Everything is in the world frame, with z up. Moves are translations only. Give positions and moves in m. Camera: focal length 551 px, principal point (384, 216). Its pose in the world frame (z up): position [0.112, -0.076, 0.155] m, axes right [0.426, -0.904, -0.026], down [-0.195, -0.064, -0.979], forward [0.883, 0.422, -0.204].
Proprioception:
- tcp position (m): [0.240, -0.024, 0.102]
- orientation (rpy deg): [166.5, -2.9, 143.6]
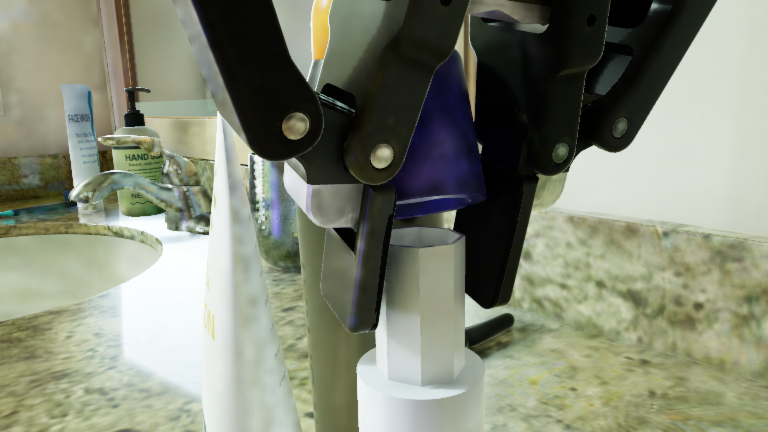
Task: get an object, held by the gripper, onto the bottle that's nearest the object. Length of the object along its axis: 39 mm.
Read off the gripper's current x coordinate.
0.240

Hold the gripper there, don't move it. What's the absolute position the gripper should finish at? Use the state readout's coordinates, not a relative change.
[0.240, -0.024, 0.102]

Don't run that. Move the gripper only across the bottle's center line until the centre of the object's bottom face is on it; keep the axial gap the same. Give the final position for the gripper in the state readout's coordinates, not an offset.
[0.241, -0.024, 0.102]
